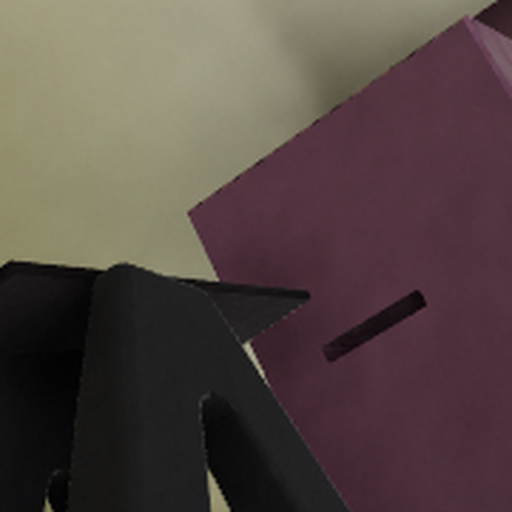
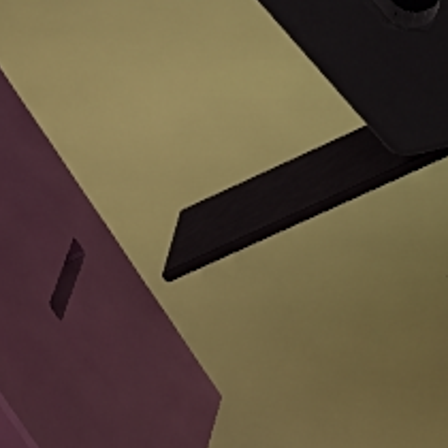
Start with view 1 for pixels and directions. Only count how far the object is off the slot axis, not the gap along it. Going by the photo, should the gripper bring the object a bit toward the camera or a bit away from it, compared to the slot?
A bit toward the camera, 11 mm.

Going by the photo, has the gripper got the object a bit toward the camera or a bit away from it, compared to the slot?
A bit away from the camera, 11 mm.

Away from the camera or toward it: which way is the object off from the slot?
away

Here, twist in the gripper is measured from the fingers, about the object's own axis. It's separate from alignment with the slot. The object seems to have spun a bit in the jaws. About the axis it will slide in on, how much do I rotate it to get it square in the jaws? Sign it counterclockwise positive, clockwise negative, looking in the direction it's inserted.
-6°
